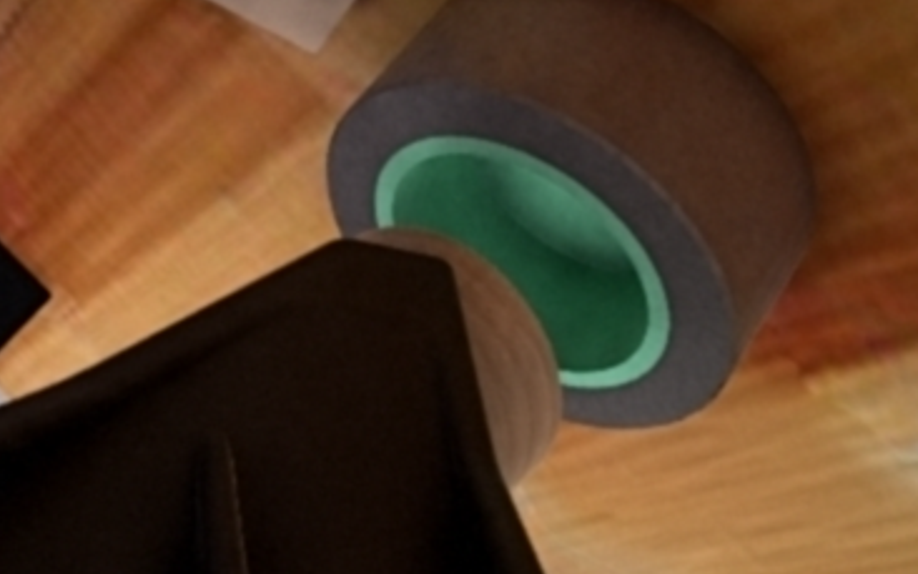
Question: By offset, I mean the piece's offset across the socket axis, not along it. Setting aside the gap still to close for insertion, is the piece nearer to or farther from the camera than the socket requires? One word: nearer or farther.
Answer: nearer
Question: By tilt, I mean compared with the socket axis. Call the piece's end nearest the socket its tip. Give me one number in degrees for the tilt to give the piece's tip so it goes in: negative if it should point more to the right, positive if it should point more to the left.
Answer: +10.4°
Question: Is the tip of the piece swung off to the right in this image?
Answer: Yes.
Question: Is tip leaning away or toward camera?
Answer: away
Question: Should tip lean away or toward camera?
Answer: toward
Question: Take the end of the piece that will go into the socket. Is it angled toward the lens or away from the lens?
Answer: Away from the lens
